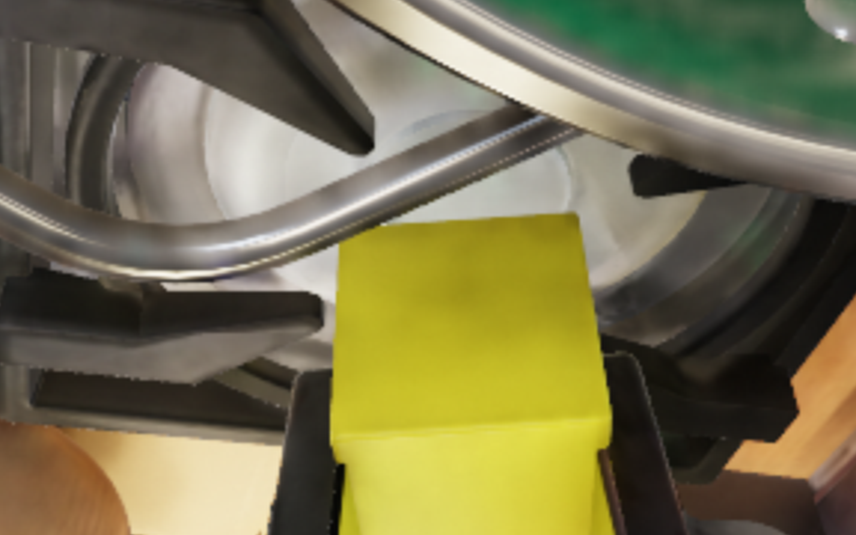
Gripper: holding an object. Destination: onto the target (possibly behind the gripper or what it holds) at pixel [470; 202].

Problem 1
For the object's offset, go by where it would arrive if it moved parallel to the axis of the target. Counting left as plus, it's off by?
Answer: 1.9 mm

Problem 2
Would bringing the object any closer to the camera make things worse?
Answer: Yes

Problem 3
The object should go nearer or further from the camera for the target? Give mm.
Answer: Further, 6.9 mm.

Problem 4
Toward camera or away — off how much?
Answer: 6.9 mm toward the camera.
